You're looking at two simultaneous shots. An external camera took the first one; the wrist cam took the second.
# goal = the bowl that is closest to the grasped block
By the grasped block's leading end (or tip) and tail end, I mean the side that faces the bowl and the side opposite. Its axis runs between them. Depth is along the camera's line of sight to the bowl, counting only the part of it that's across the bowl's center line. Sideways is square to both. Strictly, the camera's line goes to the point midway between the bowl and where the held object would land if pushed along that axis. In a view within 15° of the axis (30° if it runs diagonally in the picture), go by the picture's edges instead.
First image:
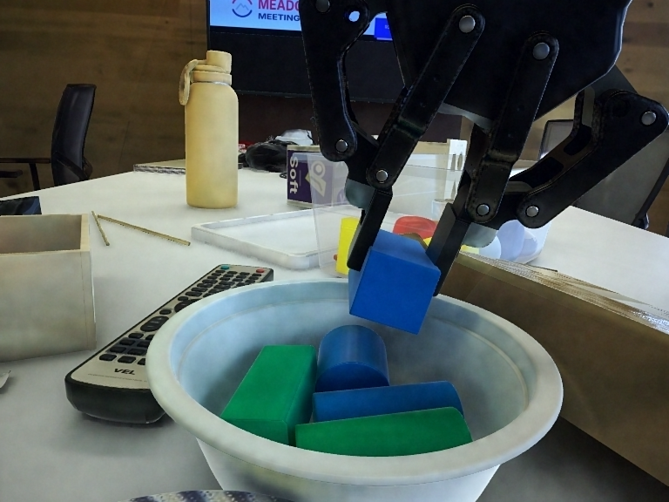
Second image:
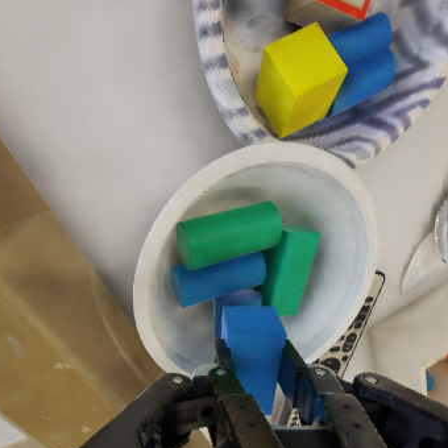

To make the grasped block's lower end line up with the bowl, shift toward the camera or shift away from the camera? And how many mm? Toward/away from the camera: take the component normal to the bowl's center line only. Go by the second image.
Toward, 19.6 mm
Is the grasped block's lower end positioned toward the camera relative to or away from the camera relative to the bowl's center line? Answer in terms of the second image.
Away
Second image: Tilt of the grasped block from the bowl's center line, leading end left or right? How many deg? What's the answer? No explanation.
Right, 12°
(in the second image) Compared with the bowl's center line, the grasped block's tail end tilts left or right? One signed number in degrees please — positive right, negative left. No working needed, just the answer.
-12
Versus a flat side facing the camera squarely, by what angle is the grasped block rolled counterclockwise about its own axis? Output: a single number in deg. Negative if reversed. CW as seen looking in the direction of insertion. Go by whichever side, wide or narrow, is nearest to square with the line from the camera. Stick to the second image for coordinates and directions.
-17
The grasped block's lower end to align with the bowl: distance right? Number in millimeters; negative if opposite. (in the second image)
31.3
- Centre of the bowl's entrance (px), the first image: [353, 338]
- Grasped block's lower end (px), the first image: [378, 301]
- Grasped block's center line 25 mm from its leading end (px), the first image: [395, 252]
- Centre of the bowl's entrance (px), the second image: [264, 292]
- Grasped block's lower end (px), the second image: [243, 347]
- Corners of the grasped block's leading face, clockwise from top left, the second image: [222, 305], [273, 305], [261, 382], [217, 382]
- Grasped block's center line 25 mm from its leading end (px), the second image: [250, 374]
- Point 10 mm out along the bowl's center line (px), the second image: [272, 300]
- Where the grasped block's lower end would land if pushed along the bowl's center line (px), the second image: [241, 343]
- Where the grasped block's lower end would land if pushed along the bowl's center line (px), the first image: [377, 308]
